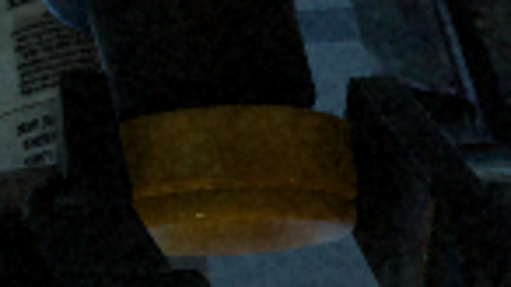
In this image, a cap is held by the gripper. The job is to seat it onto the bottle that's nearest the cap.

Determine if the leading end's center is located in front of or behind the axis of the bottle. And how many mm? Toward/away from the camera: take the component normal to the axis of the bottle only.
0 mm

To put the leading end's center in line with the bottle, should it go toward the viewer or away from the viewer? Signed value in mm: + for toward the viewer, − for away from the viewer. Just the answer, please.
0

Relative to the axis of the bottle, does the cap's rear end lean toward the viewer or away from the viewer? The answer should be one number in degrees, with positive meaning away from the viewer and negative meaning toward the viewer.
6

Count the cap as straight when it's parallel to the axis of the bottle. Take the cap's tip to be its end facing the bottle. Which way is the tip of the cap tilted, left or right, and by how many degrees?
Right, 7 degrees

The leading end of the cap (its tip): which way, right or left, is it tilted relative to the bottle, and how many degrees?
Right, 7°

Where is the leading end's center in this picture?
x=216, y=140

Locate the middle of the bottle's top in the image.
x=214, y=117

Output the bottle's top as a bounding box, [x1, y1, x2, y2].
[112, 74, 317, 154]

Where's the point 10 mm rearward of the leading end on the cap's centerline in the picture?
x=221, y=204

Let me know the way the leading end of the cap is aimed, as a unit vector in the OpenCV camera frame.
[-0.03, -0.96, 0.29]

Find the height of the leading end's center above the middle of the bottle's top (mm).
4 mm

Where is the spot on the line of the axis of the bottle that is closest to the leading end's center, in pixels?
x=219, y=139

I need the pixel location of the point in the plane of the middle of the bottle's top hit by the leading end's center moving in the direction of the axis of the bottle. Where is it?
x=212, y=118
